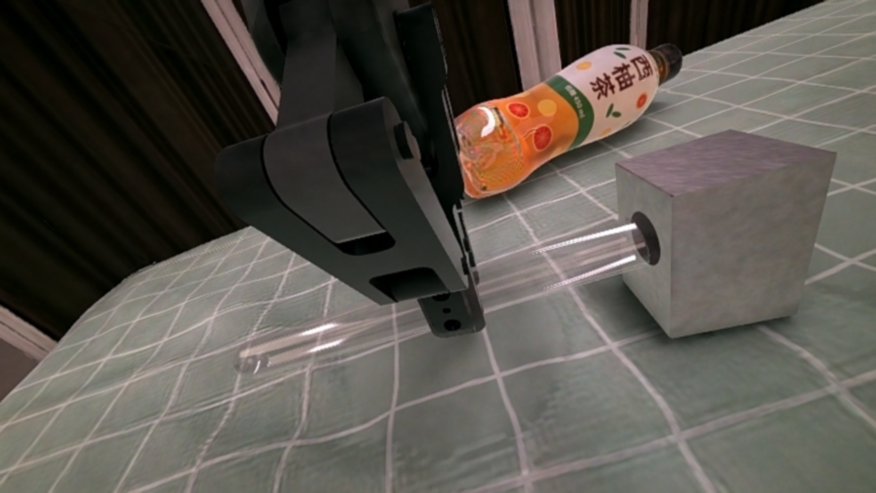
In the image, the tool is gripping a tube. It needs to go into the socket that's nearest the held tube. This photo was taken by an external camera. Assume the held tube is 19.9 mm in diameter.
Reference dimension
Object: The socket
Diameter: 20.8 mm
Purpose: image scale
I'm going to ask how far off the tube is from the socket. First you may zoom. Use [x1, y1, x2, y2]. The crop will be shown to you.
[500, 150, 740, 390]
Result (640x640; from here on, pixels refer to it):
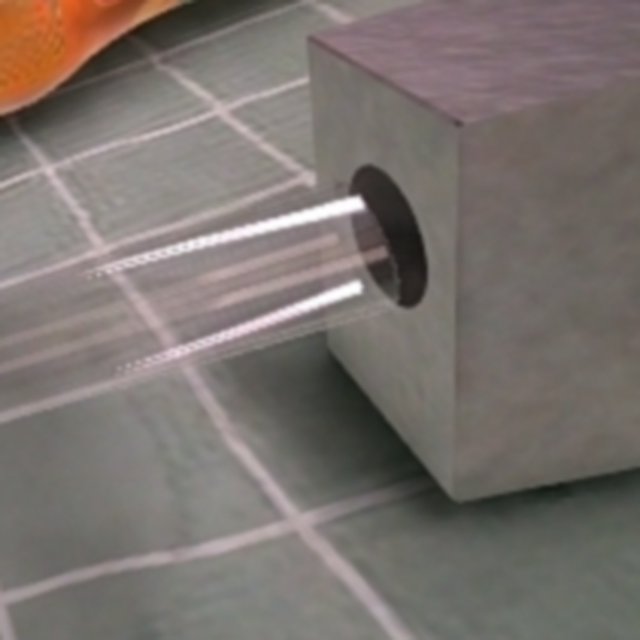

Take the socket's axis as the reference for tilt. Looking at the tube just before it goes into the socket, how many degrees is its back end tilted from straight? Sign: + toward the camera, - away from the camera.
-5°

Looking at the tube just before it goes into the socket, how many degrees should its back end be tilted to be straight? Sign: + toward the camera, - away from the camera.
+5°

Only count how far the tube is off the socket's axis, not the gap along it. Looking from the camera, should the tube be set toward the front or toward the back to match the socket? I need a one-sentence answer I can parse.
It should be set toward the front.

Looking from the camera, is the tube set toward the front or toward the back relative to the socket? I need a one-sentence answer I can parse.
It is set toward the back.

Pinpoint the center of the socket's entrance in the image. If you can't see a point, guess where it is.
(385, 236)

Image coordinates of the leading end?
(363, 243)

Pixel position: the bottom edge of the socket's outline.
(409, 308)

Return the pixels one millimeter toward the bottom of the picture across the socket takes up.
7.2

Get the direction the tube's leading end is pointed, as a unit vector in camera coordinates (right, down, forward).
[0.91, -0.32, -0.25]

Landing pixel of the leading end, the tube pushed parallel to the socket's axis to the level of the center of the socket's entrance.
(378, 239)

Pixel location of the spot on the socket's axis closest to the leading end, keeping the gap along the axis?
(370, 240)
